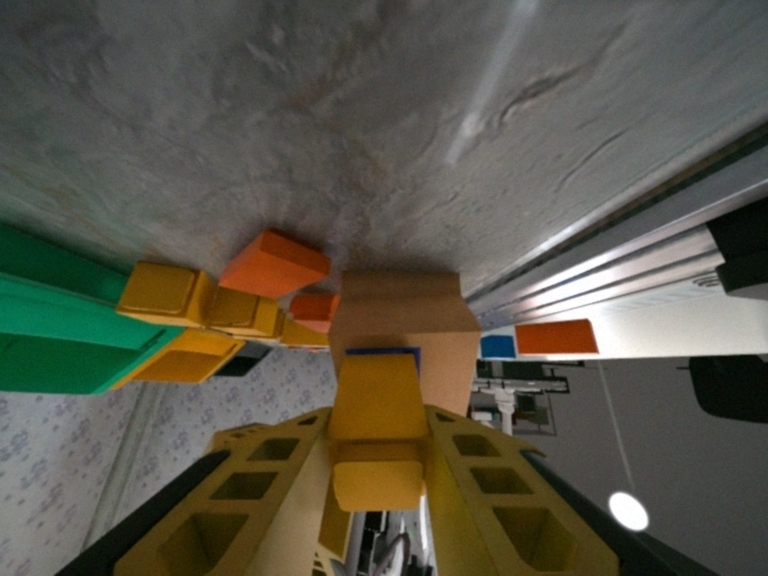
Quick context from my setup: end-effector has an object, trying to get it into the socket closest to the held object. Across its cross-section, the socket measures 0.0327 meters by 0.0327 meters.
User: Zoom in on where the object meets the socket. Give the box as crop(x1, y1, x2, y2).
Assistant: crop(250, 330, 460, 540)
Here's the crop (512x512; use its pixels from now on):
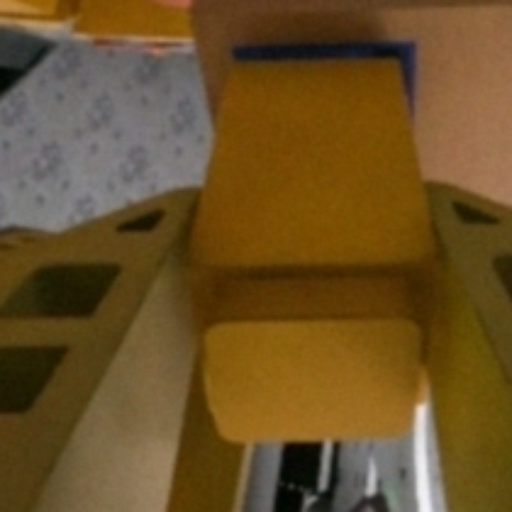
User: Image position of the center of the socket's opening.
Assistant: (327, 109)
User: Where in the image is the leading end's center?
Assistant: (316, 124)
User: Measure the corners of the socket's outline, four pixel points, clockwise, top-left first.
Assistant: (238, 51), (409, 46), (406, 160), (256, 164)
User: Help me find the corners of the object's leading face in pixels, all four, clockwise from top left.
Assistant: (229, 61), (398, 57), (393, 180), (241, 183)
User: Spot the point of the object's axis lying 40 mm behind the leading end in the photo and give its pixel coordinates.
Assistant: (314, 355)
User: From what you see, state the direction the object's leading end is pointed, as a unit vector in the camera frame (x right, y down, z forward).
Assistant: [-0.01, -0.38, 0.92]
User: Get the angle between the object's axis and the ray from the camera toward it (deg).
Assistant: 45 degrees
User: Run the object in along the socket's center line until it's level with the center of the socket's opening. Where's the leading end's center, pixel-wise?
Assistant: (316, 108)
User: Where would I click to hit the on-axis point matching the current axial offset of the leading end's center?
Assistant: (327, 124)
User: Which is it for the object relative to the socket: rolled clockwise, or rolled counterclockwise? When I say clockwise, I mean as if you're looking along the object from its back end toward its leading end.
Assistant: Clockwise
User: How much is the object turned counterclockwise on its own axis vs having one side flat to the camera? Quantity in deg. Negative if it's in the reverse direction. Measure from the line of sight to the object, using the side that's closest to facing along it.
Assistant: 1
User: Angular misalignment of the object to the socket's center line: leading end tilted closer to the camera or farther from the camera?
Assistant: Farther
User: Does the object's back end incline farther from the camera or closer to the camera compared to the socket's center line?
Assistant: Closer
